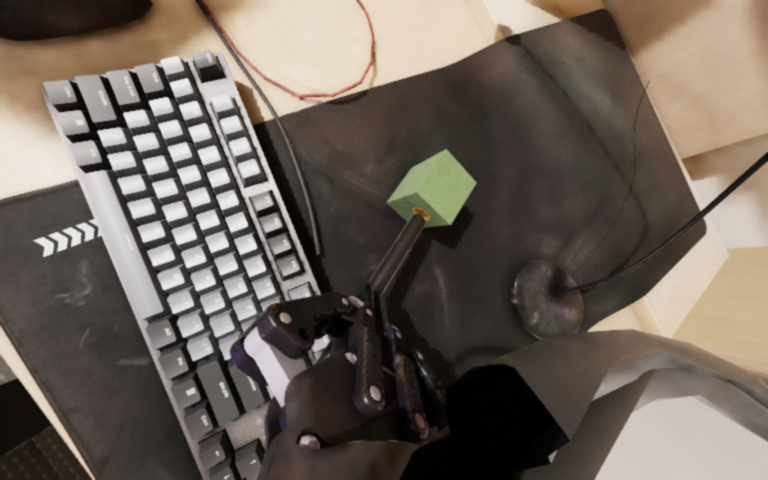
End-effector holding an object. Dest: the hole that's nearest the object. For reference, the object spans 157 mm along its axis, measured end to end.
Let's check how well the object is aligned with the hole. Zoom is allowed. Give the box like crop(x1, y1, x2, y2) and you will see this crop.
crop(350, 190, 450, 290)
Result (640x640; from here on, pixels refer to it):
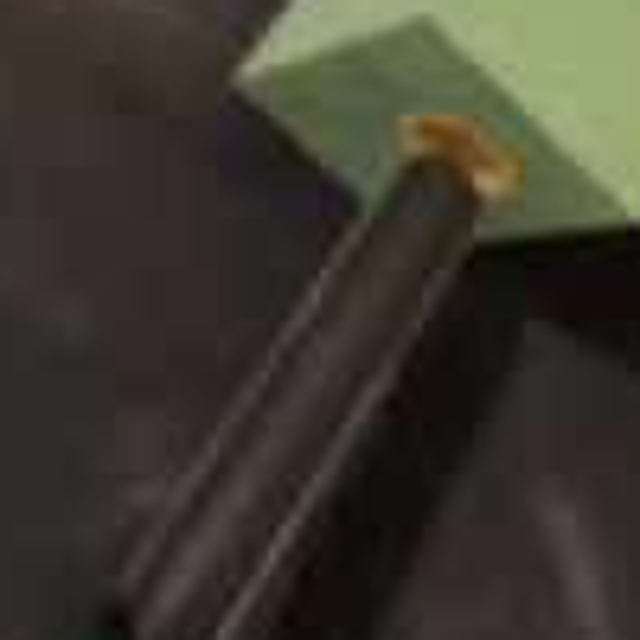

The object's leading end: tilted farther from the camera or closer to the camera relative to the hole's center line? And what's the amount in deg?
farther, 9°

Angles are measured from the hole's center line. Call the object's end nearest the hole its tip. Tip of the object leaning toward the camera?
No

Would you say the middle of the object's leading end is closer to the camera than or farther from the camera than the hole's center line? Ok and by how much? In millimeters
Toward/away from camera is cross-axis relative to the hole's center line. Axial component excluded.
Hard to tell from this view: somewhere between 7.0 mm closer and 3.0 mm farther. I'd look again from closer, or from another side.

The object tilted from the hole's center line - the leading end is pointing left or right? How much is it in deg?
left, 1°
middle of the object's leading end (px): [444, 183]
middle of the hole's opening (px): [458, 154]
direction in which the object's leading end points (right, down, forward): [0.51, -0.75, 0.41]
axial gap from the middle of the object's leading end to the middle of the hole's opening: 6.7 mm
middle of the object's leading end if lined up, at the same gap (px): [435, 188]
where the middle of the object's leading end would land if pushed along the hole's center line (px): [467, 148]
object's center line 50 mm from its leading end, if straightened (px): [261, 458]
